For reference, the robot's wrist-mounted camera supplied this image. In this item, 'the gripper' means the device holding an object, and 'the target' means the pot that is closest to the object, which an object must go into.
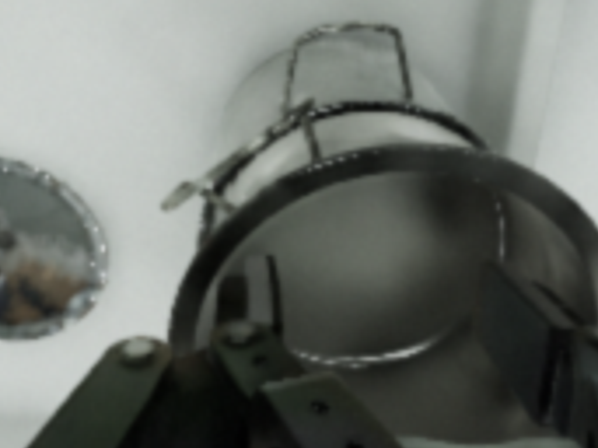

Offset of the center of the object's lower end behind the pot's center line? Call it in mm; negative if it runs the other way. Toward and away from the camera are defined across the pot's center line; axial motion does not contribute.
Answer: -4.5
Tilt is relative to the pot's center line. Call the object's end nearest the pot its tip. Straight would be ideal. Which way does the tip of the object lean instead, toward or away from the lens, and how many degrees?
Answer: Away from the lens, 4°
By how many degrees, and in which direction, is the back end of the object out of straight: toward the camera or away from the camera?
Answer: 4°, toward the camera
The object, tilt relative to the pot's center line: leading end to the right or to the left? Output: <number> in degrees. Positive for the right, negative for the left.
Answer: -1
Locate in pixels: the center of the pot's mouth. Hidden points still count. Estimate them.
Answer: (359, 251)
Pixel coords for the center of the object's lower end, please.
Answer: (361, 248)
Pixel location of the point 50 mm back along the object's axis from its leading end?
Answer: (400, 373)
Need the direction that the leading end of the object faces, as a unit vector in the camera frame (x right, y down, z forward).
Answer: [-0.02, -0.37, 0.93]
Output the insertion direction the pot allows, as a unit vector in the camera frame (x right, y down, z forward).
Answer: [-0.02, -0.44, 0.90]
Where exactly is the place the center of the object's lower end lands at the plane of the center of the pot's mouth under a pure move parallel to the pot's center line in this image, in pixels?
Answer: (358, 239)
